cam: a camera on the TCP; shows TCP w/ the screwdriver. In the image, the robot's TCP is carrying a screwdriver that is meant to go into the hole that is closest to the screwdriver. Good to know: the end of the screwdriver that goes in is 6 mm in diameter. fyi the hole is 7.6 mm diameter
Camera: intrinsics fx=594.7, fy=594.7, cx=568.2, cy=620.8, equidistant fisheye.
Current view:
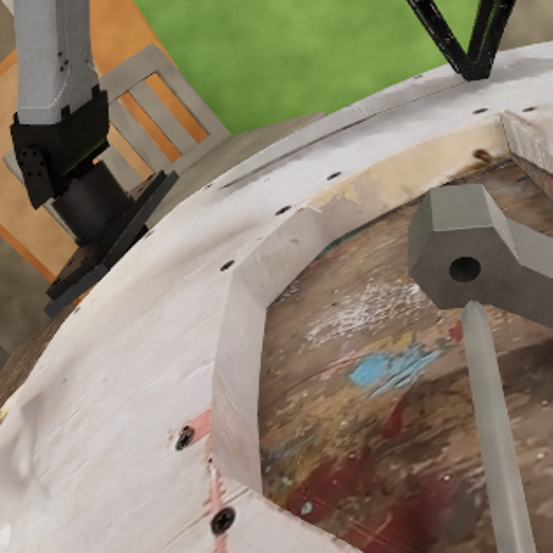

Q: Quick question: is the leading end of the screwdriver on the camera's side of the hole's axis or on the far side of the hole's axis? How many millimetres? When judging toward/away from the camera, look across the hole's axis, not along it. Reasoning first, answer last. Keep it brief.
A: Leading end at (472, 303), hole at (464, 269)
Gap along the axis ≈ 11.9 mm
Pushed straight in, it lands at (467, 278)
Its miss has a component of 8.8 px away from the camera
Scale that way ≈ 3.39 px/mm
Offset = 8.8 / 3.39 = 2.6 mm
Final answer: 2.6 mm to the far side
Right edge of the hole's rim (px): (480, 266)
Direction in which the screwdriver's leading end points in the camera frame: [-0.20, -0.89, 0.40]
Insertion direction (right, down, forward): [-0.20, -0.89, 0.41]
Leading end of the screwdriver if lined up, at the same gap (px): (469, 295)
